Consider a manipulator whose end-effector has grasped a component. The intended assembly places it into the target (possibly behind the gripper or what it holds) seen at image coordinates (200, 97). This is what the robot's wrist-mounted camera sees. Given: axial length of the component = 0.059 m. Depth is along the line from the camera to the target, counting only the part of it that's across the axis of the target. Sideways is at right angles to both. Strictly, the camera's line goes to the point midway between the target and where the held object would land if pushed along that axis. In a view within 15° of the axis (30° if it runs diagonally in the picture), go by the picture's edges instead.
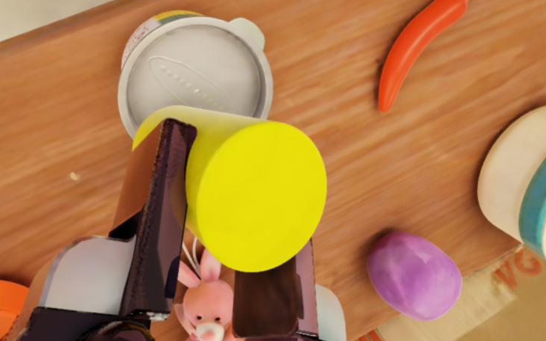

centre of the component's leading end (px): (176,148)
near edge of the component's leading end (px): (155,111)
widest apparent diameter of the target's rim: 141 px
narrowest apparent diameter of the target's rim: 133 px
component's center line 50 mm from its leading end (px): (245,186)
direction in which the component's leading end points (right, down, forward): [-0.46, -0.07, 0.89]
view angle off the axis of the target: 20 deg
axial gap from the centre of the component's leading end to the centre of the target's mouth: 28.1 mm
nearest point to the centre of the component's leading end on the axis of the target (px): (216,120)
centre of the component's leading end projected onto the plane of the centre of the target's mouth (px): (167,120)
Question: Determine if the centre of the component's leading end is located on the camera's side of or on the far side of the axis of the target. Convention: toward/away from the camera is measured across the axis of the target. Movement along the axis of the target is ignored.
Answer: far side
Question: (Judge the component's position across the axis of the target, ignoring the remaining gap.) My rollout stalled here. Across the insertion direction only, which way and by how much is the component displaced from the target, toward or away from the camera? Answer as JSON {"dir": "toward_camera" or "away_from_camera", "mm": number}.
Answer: {"dir": "away_from_camera", "mm": 3.1}
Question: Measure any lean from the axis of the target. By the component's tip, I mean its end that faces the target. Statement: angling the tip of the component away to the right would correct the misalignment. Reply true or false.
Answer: true
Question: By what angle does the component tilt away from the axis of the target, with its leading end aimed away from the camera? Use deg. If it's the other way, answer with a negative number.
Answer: +8
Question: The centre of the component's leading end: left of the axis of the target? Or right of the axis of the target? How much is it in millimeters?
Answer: left, 16.5 mm
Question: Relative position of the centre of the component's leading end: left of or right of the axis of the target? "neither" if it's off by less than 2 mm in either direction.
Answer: left
